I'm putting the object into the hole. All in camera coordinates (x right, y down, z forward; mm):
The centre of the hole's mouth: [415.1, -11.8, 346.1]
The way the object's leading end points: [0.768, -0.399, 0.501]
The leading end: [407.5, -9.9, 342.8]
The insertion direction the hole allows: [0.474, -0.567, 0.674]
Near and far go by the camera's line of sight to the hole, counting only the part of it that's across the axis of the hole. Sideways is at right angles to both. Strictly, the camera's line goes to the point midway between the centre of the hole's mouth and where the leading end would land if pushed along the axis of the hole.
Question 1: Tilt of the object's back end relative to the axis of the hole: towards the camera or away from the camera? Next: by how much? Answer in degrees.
Towards, 17°
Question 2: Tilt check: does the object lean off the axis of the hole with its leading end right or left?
Right
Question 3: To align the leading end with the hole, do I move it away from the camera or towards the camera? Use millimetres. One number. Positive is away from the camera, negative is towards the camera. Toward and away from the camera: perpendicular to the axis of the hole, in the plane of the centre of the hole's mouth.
4.1
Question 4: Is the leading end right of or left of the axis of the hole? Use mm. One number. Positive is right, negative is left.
-2.8
